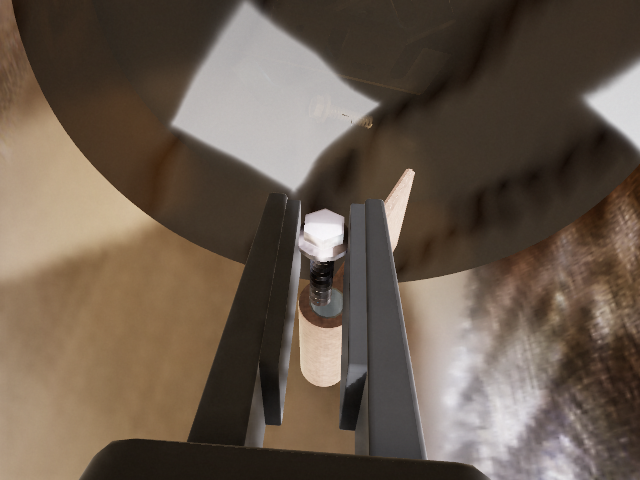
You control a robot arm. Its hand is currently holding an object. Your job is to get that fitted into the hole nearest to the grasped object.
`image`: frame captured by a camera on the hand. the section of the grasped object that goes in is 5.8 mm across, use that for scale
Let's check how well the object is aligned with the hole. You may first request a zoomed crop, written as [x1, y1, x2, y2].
[220, 230, 380, 390]
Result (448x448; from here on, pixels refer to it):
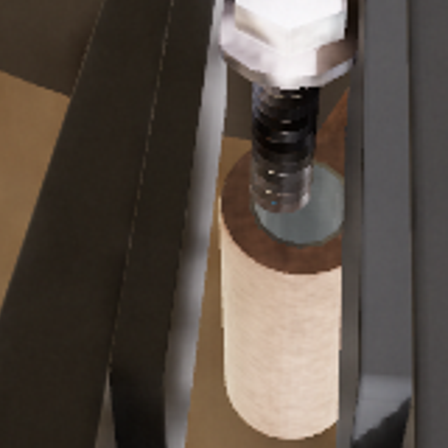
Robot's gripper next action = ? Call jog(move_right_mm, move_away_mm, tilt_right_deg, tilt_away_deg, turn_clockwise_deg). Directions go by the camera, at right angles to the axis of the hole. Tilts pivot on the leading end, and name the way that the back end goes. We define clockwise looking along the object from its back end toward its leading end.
jog(2.0, 0.5, 0, -5, 0)
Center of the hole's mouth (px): (301, 202)
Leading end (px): (280, 193)
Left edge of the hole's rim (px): (254, 199)
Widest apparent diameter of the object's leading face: 62 px
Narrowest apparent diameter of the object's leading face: 50 px
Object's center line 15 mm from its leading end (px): (286, 88)
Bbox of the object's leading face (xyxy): [249, 168, 311, 218]
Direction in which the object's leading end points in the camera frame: [-0.03, 0.68, 0.73]
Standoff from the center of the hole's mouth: 2.3 mm
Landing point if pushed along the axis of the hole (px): (280, 205)
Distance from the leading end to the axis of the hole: 2.1 mm
